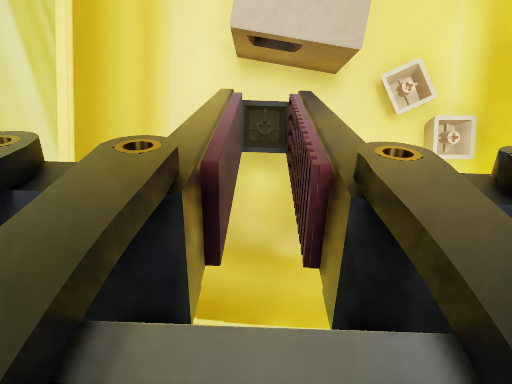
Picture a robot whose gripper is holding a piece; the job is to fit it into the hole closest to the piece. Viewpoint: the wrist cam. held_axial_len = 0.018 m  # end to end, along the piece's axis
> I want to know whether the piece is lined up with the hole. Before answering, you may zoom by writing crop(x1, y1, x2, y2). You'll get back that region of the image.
crop(180, 20, 350, 190)
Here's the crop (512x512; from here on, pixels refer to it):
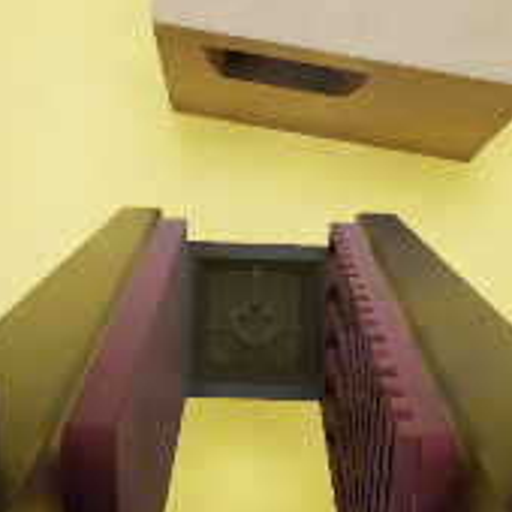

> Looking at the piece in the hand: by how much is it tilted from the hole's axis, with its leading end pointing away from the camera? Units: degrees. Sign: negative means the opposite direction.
5

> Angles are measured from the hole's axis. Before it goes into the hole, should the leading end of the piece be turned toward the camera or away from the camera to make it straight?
toward

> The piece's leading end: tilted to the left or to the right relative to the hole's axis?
Left

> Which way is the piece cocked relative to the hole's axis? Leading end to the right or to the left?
Left

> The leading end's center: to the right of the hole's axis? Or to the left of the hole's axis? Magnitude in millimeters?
0 mm
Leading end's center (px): (257, 249)
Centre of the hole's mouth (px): (284, 74)
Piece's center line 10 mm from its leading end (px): (254, 333)
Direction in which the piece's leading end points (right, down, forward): [0.03, -1.00, -0.03]
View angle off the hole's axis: 74°
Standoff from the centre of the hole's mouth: 21 mm
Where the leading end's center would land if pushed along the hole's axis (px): (287, 73)
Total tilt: 9°
